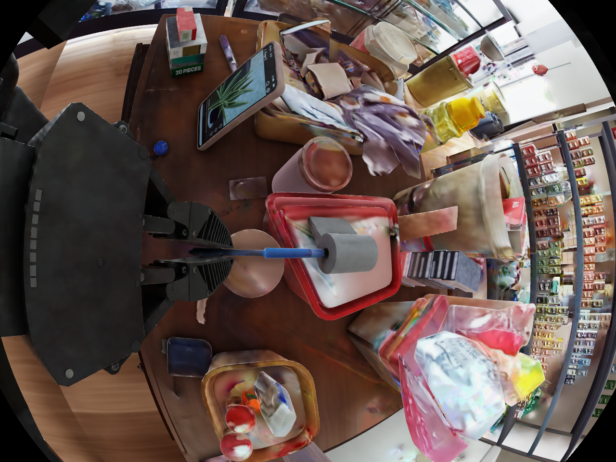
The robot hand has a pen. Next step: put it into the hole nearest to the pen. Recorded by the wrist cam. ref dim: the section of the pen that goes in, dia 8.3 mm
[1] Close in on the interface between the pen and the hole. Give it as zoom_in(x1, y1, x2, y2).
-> zoom_in(260, 210, 360, 310)
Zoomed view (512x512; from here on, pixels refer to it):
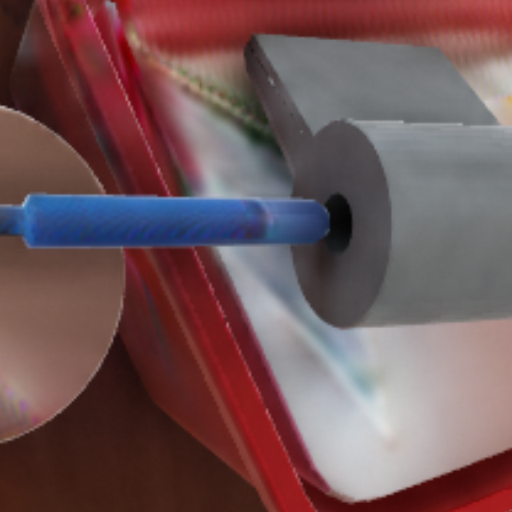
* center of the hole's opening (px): x=336, y=224
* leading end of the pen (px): x=323, y=221
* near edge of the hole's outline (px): x=352, y=224
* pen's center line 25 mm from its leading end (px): x=192, y=221
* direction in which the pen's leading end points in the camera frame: [0.91, 0.04, 0.41]
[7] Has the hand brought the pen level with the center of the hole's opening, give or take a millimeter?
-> yes
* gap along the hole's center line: 0.4 mm
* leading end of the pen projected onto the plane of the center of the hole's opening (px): x=325, y=221
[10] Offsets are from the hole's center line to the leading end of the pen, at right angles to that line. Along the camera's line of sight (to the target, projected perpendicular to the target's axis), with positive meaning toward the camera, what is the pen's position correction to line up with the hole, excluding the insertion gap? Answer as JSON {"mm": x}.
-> {"mm": 4.0}
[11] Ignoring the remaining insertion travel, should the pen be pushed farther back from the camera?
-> No.
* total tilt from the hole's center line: 1°
